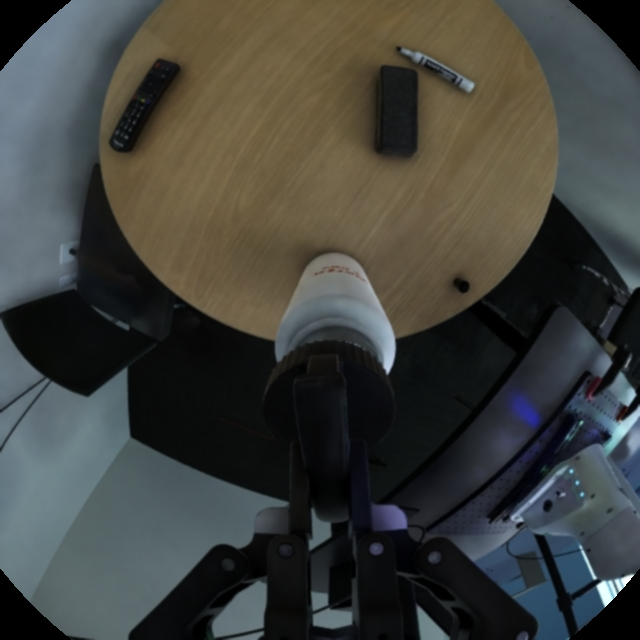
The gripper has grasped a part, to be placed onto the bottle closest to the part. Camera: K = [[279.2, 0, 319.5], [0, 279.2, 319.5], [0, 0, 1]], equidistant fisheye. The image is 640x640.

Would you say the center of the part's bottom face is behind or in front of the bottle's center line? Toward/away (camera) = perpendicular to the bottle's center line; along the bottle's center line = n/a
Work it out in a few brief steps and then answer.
Leading end at (329, 393), bottle at (335, 379)
Gap along the axis ≈ 19.6 mm
Pushed straight on, it lands at (329, 374)
Its miss has a component of 4.8 px toward the viewer
Scale that way ≈ 1.32 px/mm
Offset = 4.8 / 1.32 = 3.6 mm
=> In front
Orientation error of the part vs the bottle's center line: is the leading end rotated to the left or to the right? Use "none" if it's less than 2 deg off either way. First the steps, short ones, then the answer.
Leading end at (329, 393)
50 mm back along its center line: (329, 462)
If it were straight, that would be at (327, 463)
The difference has a component of 1.7 px to the right
At about 2.37 px/mm, that's 1.7 / 2.37 = 0.7 mm
Its tail end leans asin(0.7 / 50) = 1° that way, so its leading end points to the left
=> none
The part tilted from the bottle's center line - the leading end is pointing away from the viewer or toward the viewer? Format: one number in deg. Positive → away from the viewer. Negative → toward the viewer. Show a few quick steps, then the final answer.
Leading end at (329, 393)
50 mm back along its center line: (329, 462)
If it were straight, that would be at (327, 463)
The difference has a component of 1.0 px toward the viewer
At about 1.41 px/mm, that's 1.0 / 1.41 = 0.7 mm
Its tail end leans asin(0.7 / 50) = 1° that way, so its leading end points away from the viewer
=> 1
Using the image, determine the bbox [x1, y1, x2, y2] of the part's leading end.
[269, 338, 389, 436]
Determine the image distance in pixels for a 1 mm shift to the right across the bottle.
1.6
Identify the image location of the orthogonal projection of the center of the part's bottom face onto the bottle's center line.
(336, 398)
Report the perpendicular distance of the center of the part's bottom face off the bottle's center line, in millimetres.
5.4 mm
